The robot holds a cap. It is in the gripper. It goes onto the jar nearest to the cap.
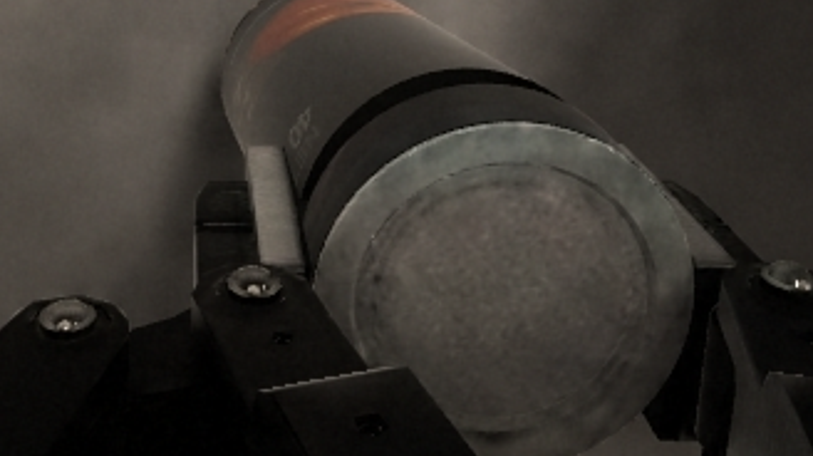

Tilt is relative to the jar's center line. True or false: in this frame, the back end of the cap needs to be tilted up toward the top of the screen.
True

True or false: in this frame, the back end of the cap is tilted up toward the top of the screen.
False

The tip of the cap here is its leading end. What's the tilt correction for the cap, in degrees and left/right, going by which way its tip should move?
3° left

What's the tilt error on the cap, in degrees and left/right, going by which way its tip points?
3° right

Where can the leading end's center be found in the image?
x=474, y=250

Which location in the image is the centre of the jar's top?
x=460, y=232

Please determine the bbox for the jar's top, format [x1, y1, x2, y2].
[295, 66, 623, 392]

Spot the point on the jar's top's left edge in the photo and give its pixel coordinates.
x=294, y=236

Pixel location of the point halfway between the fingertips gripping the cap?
x=422, y=204

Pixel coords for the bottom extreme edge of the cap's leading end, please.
x=464, y=407

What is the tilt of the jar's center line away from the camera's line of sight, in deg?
25

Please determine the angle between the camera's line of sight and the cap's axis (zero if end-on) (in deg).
30

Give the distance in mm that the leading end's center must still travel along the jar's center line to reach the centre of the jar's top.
6.5 mm

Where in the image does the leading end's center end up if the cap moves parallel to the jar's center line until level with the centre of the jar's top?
x=457, y=231

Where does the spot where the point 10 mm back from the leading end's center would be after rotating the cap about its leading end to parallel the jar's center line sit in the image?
x=503, y=283

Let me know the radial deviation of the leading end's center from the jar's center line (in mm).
0.4
